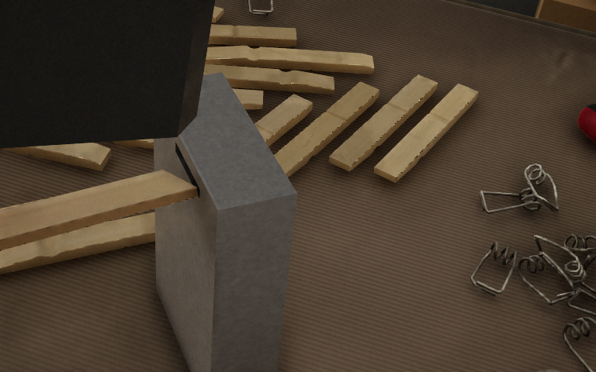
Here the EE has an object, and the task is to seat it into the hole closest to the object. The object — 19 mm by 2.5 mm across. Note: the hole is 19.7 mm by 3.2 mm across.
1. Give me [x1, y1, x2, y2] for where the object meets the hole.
[0, 50, 300, 350]
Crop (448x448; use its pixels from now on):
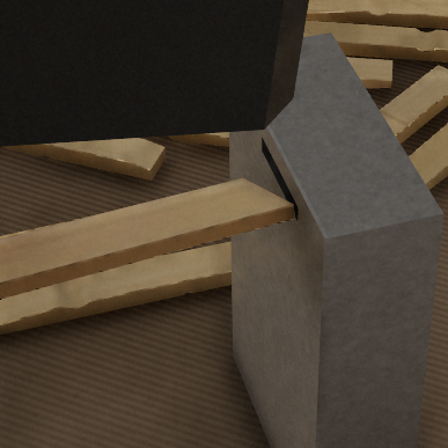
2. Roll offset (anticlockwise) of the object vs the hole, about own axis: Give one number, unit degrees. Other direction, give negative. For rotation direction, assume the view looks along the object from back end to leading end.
+22.7
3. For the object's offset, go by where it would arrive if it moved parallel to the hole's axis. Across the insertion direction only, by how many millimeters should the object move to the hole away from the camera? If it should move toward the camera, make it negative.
+3 mm
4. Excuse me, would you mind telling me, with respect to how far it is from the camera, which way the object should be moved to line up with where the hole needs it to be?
Farther from the camera
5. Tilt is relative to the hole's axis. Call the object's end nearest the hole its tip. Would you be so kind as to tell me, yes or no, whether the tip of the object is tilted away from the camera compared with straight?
Yes
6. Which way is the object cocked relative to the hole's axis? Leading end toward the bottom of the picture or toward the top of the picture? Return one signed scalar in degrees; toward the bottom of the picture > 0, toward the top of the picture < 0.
-3.0
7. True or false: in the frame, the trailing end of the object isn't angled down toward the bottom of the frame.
False
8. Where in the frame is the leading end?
(268, 197)
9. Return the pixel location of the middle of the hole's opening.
(279, 178)
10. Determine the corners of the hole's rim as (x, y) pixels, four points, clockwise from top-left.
(261, 136), (298, 207), (297, 222), (261, 150)
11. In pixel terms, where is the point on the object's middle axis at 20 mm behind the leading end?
(155, 227)
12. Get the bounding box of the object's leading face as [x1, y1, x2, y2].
[242, 177, 295, 219]
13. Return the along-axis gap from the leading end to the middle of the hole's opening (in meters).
0.003
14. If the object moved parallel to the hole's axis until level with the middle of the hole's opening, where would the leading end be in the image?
(286, 194)
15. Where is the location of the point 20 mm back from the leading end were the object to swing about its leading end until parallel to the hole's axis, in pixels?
(148, 221)
